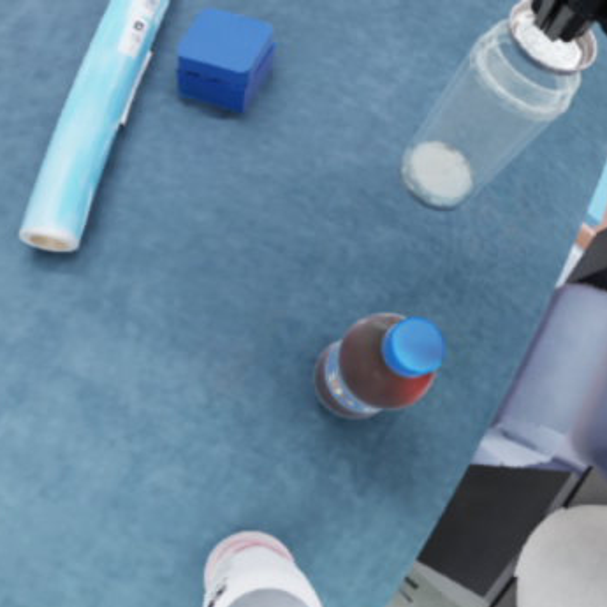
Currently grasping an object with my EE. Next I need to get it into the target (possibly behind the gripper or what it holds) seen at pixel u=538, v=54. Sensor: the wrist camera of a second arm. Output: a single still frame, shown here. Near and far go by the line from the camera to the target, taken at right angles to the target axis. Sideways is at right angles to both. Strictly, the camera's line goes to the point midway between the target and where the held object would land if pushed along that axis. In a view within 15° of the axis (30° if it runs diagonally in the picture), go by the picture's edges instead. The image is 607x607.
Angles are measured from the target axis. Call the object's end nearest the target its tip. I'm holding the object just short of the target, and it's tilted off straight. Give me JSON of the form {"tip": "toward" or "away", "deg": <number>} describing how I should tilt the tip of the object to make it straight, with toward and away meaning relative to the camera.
{"tip": "toward", "deg": 15}

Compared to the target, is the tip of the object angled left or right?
Right.

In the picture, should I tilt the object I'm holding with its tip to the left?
Yes

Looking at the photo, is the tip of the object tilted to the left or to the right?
To the right.
